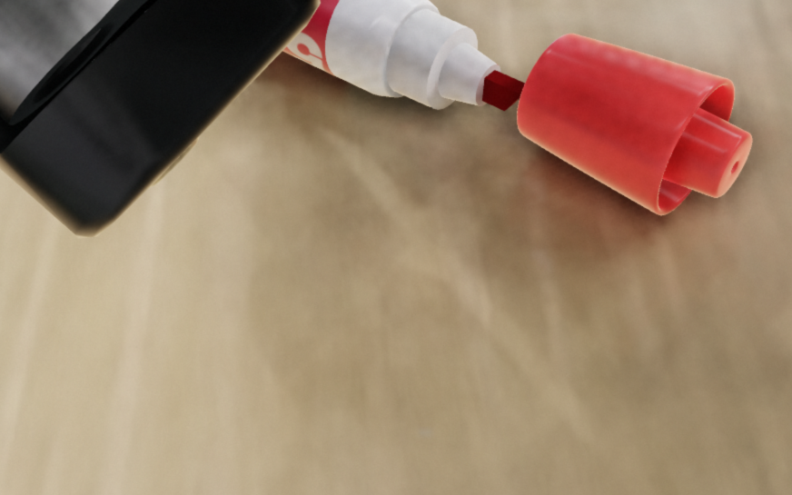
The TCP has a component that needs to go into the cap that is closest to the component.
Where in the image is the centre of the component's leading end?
(526,97)
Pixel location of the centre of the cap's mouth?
(549,85)
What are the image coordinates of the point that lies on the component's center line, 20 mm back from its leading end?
(415,48)
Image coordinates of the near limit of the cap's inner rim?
(530,77)
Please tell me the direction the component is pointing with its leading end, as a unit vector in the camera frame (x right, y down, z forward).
[0.76, 0.47, -0.44]
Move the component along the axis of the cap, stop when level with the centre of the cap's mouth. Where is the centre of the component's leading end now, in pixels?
(542,104)
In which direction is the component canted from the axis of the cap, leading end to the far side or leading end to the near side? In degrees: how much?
1 deg to the far side
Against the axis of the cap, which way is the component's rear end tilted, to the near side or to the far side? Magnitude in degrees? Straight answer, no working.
1 deg to the near side
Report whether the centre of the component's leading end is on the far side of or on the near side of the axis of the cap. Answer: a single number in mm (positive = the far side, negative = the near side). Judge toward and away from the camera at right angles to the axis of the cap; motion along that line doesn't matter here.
0.4
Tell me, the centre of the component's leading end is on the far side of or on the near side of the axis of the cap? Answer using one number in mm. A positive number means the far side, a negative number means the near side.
0.4
